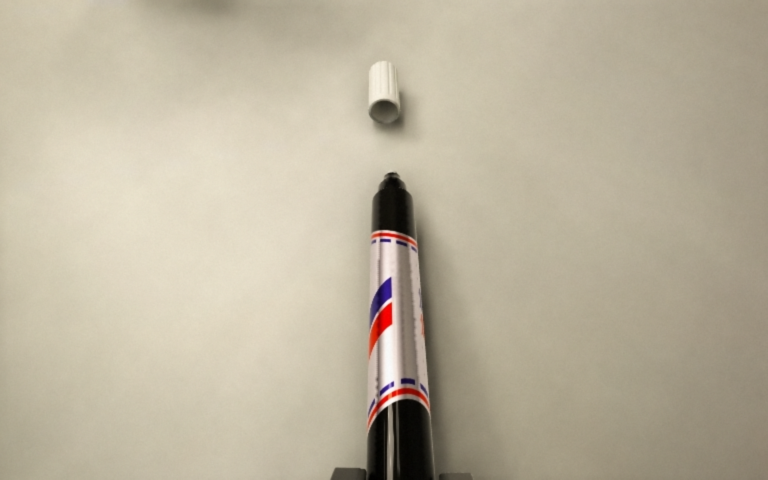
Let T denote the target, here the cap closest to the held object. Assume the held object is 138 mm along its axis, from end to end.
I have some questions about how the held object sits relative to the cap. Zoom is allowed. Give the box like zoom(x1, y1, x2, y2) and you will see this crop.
zoom(260, 50, 460, 250)
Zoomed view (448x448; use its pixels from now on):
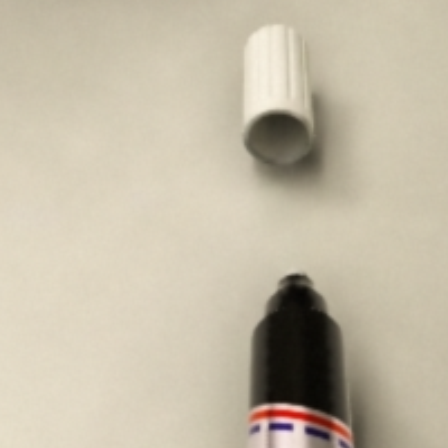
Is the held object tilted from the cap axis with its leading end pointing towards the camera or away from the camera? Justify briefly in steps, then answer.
Leading end at x=295, y=270
30 mm back along its center line: x=298, y=378
If it were straight, that would be at x=299, y=404
The difference has a component of 24.0 px towards the camera
At about 4.11 px/mm, that's 24.0 / 4.11 = 5.8 mm
Its back end leans asin(5.8 / 30) = 11° that way, so its leading end points away from the camera
So: away
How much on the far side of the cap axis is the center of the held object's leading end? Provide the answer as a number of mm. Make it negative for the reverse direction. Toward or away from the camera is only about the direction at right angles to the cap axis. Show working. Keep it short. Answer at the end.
Leading end at x=295, y=270, cap at x=278, y=138
Gap along the axis ≈ 33.6 mm
Pushed straight in, it lands at x=290, y=146
Its miss has a component of 7.9 px away from the camera
Scale that way ≈ 4.22 px/mm
Offset = 7.9 / 4.22 = 1.9 mm
So: +1.9
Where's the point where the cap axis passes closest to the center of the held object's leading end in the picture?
x=281, y=263
